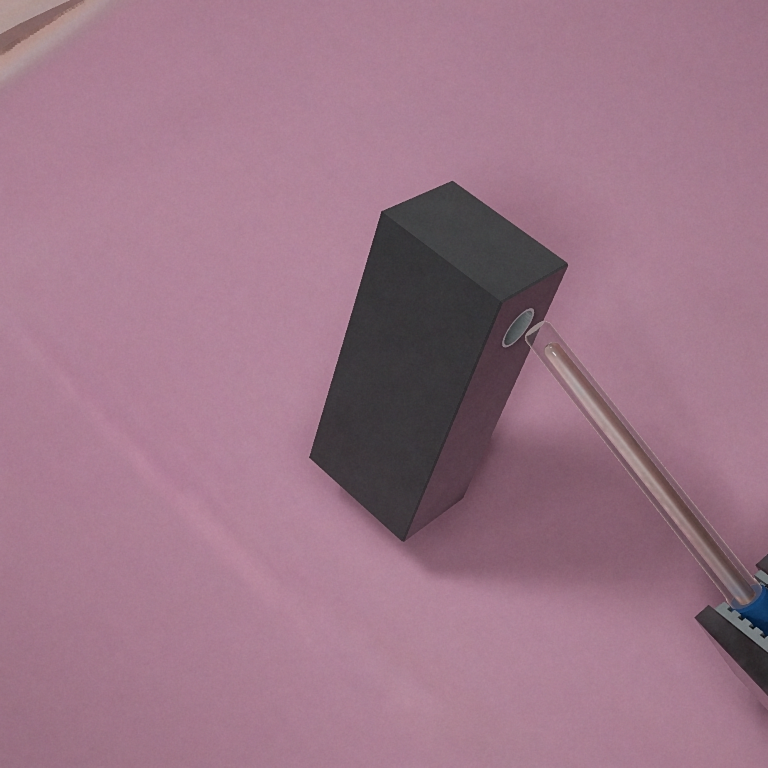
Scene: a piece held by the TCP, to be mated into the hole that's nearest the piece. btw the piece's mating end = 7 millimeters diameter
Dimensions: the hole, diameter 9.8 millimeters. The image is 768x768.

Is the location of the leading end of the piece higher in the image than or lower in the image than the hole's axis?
Higher
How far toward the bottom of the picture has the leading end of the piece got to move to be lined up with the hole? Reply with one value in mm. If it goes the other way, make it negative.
+2
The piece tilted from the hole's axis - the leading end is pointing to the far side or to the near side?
Near side
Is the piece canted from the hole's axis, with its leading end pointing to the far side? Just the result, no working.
No
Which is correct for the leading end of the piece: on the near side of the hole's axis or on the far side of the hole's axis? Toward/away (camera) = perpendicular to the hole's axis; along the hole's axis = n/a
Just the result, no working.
Near side
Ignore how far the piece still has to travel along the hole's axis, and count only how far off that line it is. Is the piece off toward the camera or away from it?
toward
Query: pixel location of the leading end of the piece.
(534, 328)
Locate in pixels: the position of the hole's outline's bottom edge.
(505, 344)
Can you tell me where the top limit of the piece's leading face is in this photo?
(546, 318)
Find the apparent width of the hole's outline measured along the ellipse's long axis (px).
42
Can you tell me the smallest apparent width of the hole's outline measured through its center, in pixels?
13
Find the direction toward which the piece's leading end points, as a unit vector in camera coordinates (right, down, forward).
[-0.63, -0.76, -0.16]
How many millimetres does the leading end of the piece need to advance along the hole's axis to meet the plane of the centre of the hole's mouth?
5 mm
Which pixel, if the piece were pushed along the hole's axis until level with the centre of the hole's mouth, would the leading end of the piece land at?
(517, 314)
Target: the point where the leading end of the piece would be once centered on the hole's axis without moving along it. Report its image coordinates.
(535, 341)
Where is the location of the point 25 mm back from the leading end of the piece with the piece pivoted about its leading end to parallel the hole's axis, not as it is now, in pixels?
(622, 394)
